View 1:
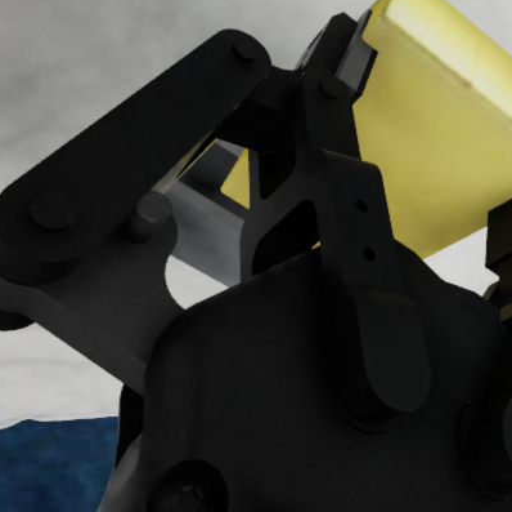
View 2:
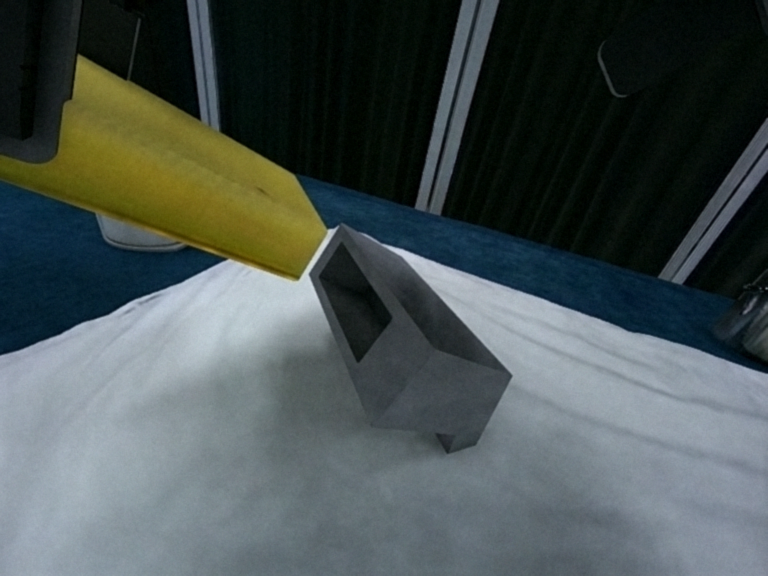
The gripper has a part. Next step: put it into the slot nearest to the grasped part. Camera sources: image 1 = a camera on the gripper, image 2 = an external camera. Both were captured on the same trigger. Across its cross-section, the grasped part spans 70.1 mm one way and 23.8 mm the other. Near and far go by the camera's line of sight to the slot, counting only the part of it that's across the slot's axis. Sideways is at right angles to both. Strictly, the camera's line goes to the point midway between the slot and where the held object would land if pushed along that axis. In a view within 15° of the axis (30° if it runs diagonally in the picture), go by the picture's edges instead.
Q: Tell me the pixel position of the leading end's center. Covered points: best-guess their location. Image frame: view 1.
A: [309, 217]
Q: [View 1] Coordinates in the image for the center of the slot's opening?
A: [252, 194]
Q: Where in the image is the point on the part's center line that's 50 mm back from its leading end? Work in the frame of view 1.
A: [383, 160]
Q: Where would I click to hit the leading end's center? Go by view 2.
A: [296, 220]
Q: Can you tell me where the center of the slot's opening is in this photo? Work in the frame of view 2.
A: [348, 293]
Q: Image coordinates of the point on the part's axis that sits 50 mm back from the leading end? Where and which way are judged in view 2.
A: [169, 160]
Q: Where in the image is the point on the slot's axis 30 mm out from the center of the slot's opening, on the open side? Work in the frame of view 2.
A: [292, 271]
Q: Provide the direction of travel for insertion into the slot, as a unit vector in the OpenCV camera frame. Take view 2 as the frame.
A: [0.73, 0.33, 0.60]
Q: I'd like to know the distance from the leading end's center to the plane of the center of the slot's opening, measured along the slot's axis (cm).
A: 3.4 cm
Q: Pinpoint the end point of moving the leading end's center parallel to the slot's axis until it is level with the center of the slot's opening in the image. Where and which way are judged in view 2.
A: [355, 250]
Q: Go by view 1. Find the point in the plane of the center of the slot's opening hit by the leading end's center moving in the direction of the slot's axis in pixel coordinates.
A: [270, 244]
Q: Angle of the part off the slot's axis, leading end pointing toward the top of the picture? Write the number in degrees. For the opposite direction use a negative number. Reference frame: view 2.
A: 1.7
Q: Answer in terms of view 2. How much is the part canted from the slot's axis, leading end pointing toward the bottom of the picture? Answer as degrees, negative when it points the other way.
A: -1.7
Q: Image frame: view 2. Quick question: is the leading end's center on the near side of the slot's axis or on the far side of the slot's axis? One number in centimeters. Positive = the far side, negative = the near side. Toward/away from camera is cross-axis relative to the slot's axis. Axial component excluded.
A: 1.1
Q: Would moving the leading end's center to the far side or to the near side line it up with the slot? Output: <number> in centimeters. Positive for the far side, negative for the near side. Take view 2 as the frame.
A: -1.1
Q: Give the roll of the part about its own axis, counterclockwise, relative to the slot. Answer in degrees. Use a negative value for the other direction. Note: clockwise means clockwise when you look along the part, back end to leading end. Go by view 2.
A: -1.3
